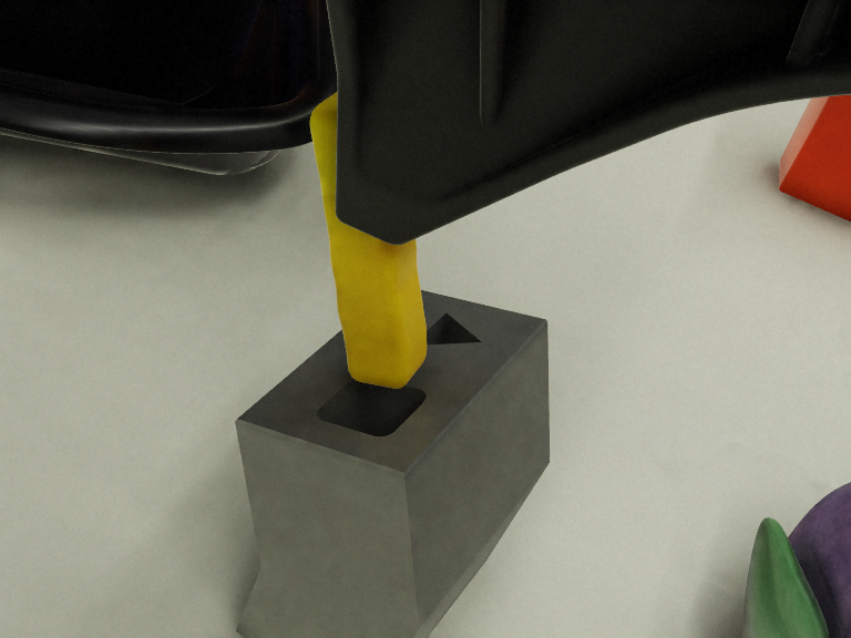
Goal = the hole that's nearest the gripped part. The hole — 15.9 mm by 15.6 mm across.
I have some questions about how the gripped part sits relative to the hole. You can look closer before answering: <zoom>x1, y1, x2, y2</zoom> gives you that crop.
<zoom>210, 240, 550, 580</zoom>
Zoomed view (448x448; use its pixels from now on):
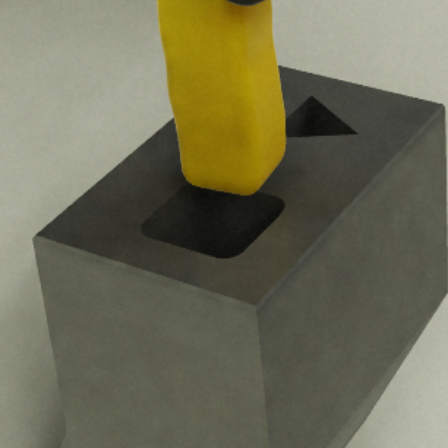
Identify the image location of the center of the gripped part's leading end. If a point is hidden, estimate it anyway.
(235, 176)
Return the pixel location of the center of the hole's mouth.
(213, 216)
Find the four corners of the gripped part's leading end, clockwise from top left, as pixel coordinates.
(216, 150), (287, 162), (256, 204), (183, 190)
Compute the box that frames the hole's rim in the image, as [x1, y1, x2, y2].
[132, 173, 293, 263]
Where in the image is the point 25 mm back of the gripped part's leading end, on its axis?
(216, 17)
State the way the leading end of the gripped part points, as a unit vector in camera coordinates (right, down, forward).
[0.08, 0.85, 0.52]
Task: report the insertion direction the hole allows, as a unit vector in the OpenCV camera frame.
[0.07, 0.86, 0.51]
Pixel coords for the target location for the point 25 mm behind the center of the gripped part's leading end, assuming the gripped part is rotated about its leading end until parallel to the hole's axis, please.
(220, 16)
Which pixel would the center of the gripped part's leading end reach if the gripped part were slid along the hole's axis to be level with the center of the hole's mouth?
(237, 188)
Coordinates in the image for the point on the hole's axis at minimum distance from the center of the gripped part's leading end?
(212, 204)
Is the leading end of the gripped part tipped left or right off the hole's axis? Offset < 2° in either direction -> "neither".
neither
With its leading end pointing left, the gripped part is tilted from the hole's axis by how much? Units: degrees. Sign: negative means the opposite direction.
-1
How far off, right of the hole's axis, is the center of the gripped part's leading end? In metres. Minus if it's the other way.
+0.004
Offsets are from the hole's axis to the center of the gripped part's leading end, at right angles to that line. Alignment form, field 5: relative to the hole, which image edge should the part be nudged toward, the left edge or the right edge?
Left edge
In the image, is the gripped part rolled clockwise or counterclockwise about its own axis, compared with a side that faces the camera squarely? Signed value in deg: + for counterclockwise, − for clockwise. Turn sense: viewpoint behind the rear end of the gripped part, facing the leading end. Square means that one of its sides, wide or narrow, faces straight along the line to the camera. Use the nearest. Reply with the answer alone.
-29
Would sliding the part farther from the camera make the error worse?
Yes
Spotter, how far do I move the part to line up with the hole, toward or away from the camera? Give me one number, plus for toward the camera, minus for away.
+6 mm
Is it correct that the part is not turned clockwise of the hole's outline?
Yes
